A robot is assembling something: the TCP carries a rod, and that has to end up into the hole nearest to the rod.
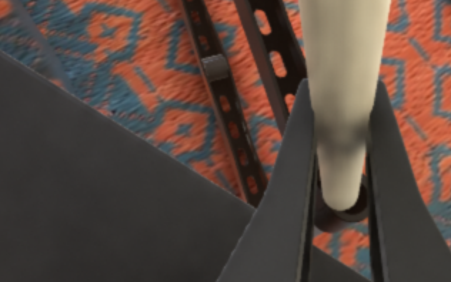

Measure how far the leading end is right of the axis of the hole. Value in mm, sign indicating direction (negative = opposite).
-6

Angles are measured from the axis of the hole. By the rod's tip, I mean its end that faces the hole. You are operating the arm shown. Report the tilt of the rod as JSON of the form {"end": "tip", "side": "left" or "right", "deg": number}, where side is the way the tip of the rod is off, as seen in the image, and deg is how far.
{"end": "tip", "side": "right", "deg": 13.4}

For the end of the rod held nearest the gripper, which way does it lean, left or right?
left
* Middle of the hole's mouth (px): [351, 197]
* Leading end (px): [340, 192]
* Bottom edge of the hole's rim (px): [352, 214]
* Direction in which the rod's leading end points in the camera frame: [0.06, 0.32, 0.95]
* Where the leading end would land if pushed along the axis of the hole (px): [337, 195]
